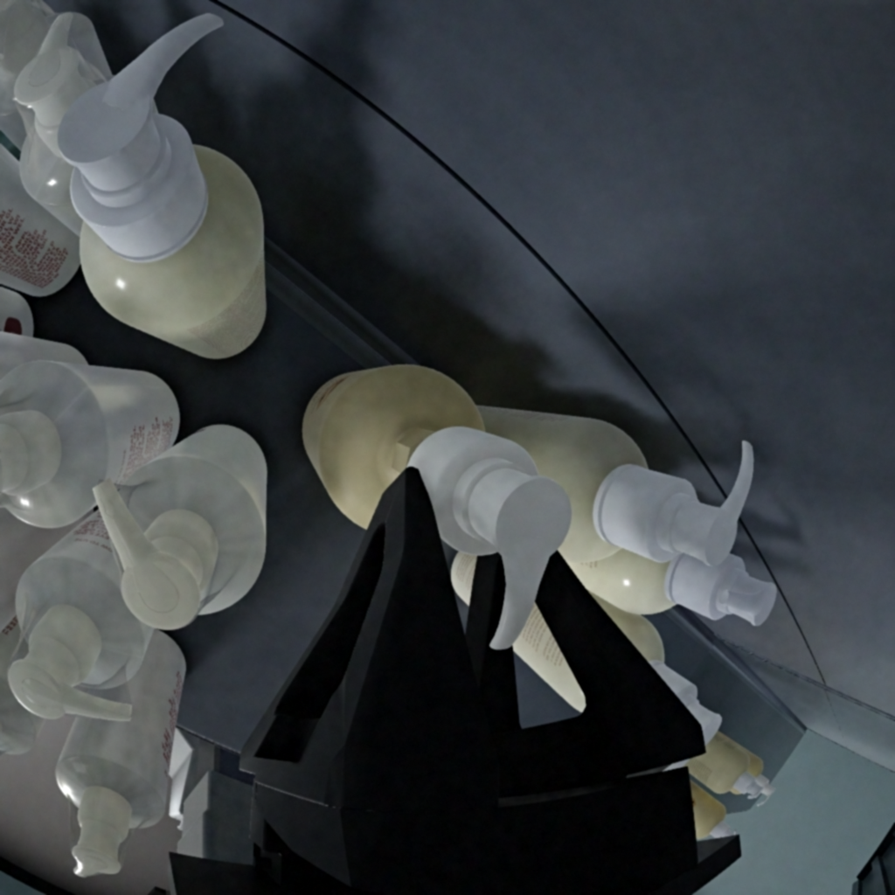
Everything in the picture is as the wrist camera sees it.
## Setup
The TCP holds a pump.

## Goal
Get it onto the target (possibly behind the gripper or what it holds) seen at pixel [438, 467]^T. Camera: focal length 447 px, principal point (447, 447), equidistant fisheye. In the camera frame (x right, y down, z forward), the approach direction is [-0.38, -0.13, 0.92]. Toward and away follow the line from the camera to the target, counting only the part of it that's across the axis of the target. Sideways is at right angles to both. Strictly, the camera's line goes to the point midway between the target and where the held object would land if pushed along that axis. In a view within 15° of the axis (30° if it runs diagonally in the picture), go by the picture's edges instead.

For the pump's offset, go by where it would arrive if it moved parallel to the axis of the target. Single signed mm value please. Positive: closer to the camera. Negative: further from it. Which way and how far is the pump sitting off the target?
5.7
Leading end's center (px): (456, 480)
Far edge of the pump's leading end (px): (497, 500)
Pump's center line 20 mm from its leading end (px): (489, 498)
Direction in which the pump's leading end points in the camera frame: [-0.37, -0.14, 0.92]
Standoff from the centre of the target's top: 28.2 mm
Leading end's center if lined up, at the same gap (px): (474, 485)
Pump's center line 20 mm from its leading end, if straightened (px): (490, 497)
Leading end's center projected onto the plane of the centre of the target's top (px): (422, 463)
